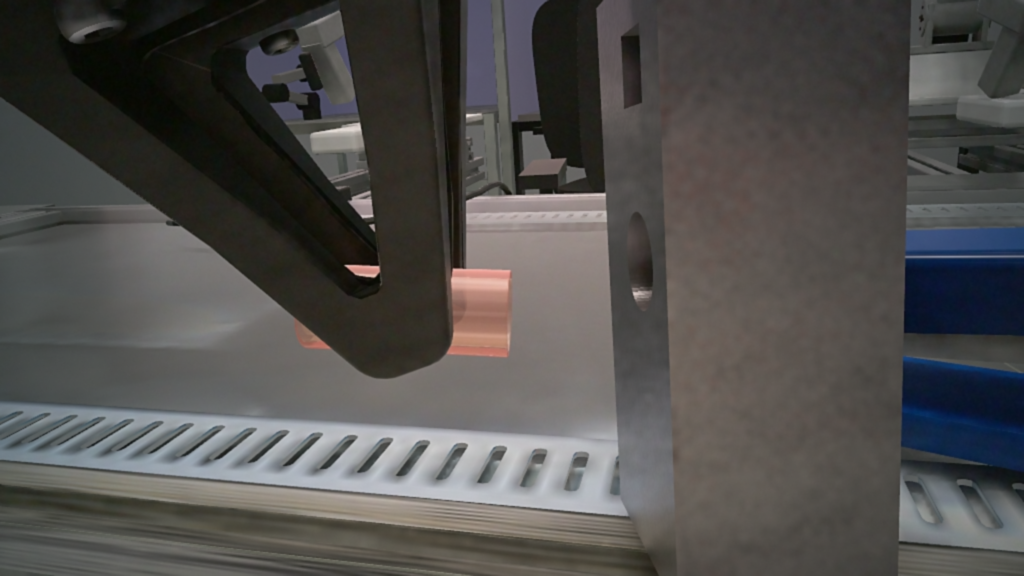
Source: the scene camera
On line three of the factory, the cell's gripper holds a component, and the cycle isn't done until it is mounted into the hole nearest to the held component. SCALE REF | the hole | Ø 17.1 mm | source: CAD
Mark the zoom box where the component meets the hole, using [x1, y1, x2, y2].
[400, 180, 690, 470]
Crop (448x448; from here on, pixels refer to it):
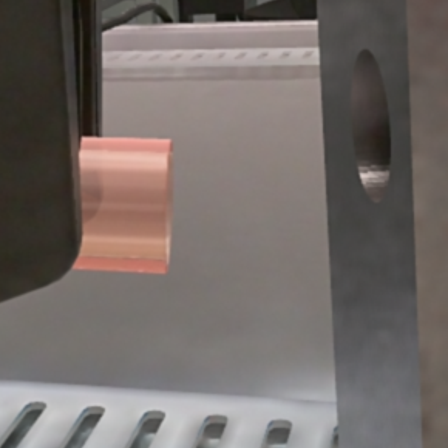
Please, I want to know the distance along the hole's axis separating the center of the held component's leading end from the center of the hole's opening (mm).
23 mm
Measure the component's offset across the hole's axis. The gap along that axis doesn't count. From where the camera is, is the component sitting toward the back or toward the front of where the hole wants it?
back
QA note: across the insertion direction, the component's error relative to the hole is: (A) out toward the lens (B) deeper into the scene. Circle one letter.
B
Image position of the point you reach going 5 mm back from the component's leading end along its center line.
(124, 205)
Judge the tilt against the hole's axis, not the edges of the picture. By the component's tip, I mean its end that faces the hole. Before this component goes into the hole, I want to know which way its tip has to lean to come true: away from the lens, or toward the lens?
Away from the lens
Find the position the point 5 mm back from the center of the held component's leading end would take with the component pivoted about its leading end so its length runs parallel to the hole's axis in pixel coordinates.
(124, 210)
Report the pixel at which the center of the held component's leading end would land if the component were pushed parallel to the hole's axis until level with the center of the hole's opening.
(371, 188)
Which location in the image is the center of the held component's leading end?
(169, 206)
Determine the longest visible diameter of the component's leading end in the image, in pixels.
135 px
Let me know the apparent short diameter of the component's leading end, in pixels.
7 px
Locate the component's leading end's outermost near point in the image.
(166, 208)
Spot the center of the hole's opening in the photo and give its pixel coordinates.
(369, 125)
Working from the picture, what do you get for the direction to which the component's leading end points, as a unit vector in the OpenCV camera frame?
[1.00, 0.03, -0.05]
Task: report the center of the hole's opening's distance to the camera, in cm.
12.4 cm
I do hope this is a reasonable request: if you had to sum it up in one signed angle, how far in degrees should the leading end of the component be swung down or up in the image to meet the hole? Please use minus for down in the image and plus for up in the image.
+7°
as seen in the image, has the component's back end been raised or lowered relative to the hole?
it's been raised.
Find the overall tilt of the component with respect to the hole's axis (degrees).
9°
